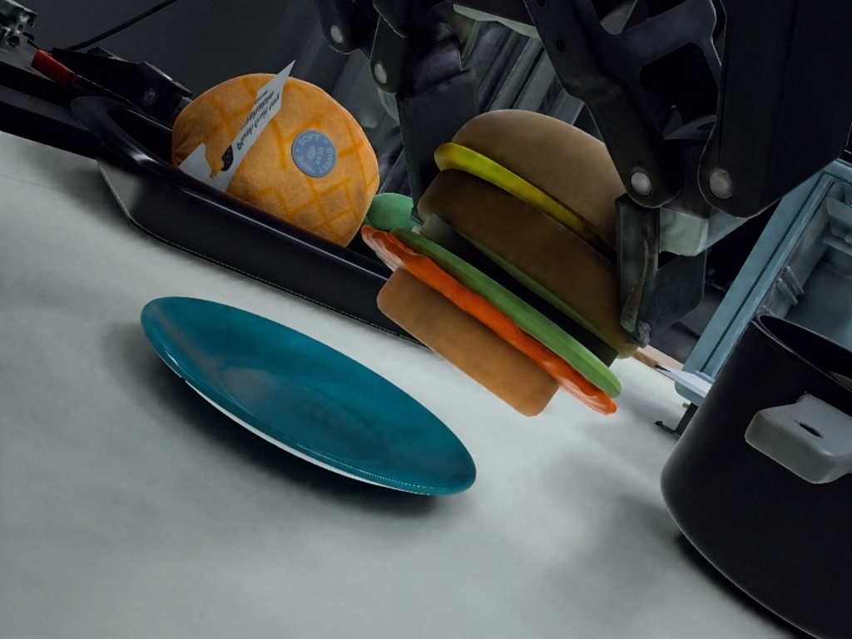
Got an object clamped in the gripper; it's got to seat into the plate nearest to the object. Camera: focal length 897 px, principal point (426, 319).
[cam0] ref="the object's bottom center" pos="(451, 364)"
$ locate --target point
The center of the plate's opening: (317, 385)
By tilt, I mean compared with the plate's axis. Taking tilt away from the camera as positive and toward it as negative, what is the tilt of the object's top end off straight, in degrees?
+9.4°
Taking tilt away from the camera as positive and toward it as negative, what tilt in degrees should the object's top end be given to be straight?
-9.4°
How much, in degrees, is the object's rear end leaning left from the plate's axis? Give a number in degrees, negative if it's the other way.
-7.4
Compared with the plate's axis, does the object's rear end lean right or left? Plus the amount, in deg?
Right, 7.4°
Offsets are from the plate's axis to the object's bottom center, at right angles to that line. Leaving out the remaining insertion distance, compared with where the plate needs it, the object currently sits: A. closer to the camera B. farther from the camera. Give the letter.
A
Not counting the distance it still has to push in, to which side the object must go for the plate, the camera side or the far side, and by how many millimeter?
To the far side, 8.9 mm.
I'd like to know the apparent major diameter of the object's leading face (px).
192 px
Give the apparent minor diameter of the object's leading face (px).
2 px
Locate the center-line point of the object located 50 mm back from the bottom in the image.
(563, 208)
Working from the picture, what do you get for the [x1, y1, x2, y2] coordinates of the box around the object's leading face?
[374, 308, 529, 420]
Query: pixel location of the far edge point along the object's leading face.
(445, 359)
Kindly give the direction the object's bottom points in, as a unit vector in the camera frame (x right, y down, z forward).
[-0.59, 0.81, -0.02]
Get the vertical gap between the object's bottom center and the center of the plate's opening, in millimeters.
24.5 mm
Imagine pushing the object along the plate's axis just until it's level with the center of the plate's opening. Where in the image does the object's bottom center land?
(407, 444)
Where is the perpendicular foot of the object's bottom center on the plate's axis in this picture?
(359, 307)
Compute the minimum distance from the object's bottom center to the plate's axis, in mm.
29.9 mm
